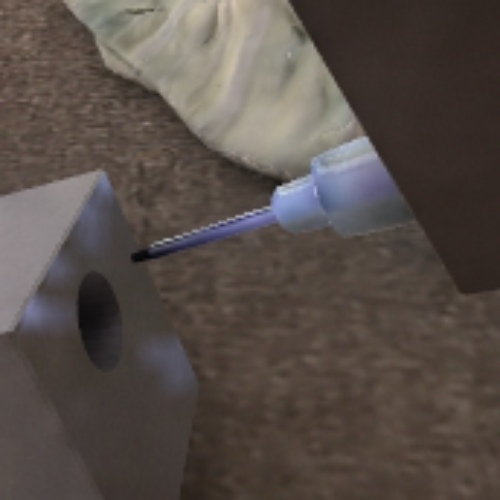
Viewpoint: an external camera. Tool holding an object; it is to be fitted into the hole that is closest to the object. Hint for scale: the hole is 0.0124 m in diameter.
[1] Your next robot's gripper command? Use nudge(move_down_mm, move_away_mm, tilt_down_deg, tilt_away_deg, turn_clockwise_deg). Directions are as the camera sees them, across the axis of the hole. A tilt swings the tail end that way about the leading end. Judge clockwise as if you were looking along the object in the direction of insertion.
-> nudge(6.9, -0.2, 6, 8, 0)
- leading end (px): [131, 259]
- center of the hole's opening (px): [101, 320]
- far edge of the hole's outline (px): [121, 315]
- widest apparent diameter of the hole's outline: 101 px
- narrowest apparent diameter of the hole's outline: 43 px
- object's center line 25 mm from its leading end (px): [338, 194]
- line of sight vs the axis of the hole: 64 deg
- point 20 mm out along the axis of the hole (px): [264, 298]
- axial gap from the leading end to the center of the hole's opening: 5.4 mm
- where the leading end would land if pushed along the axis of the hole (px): [92, 266]
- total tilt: 10 deg
